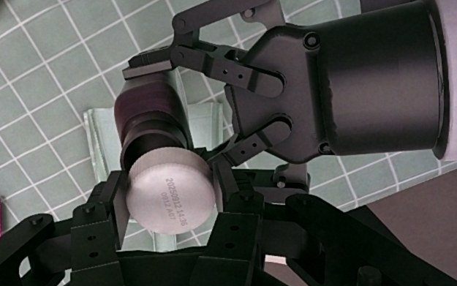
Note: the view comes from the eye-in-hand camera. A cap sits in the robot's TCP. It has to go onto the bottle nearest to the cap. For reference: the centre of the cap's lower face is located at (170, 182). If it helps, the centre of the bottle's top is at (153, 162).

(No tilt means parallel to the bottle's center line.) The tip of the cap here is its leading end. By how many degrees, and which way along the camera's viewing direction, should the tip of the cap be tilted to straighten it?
11° away from the camera
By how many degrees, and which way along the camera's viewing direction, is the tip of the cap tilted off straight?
11° toward the camera
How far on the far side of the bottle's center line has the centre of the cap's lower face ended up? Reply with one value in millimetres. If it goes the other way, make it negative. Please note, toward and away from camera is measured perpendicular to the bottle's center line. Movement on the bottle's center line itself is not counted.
5.7
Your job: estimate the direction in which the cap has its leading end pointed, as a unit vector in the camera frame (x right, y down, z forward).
[0.02, -0.54, 0.84]
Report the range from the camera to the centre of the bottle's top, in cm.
19.4 cm
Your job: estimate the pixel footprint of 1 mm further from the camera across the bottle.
1.8
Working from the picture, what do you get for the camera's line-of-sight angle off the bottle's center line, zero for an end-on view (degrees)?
24°
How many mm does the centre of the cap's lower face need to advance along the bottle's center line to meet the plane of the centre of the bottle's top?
10.8 mm
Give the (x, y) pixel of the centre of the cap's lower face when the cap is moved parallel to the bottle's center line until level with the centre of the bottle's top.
(170, 173)
